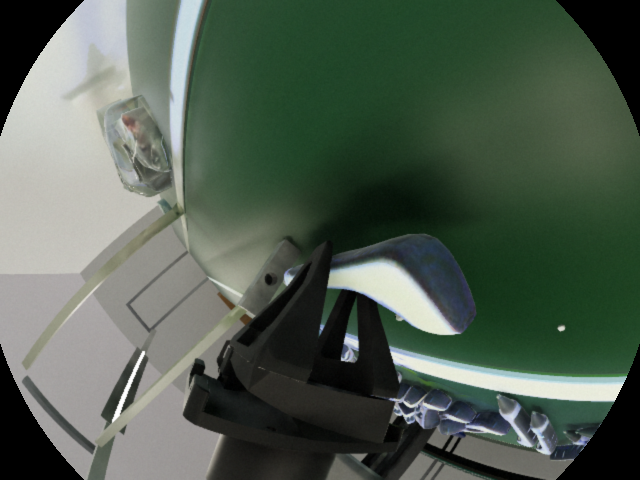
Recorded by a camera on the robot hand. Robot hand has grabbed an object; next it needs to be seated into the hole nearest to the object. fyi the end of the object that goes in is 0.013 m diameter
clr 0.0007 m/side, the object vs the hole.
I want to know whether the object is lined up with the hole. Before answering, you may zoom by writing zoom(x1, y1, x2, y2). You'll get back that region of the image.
zoom(230, 230, 330, 330)
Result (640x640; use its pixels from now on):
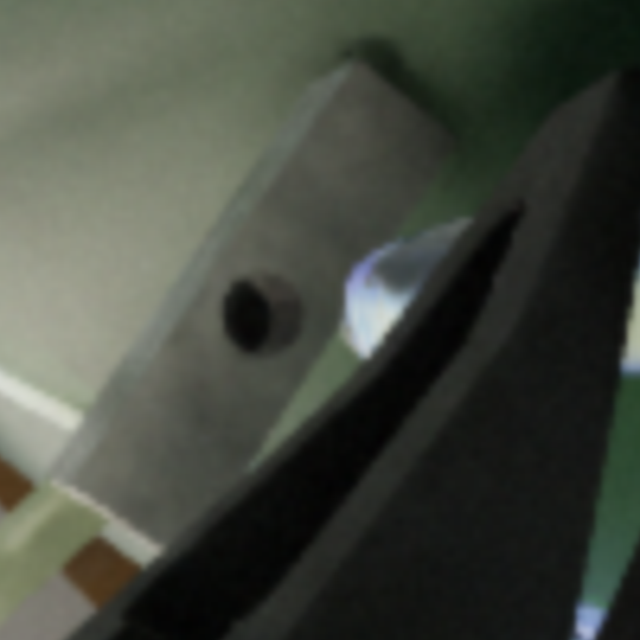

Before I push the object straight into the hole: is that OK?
No. Swing the object's tail end 2° to the far side, pivoting on its leading end. Shift the object 0.0037 m toward the top of the picture and 0.0079 m to the near side. Then guide it straight in.
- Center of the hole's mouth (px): (263, 314)
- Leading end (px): (349, 326)
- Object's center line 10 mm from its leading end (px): (368, 324)
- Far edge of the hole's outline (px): (304, 309)
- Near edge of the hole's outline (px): (221, 318)
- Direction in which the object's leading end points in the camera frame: [-0.43, 0.20, 0.88]

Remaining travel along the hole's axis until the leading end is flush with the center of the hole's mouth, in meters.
Can't tell exactly from this far: roughly 0.0170 to 0.0430 m. A closer look would help.
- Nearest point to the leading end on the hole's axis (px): (298, 309)
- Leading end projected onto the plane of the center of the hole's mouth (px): (310, 330)
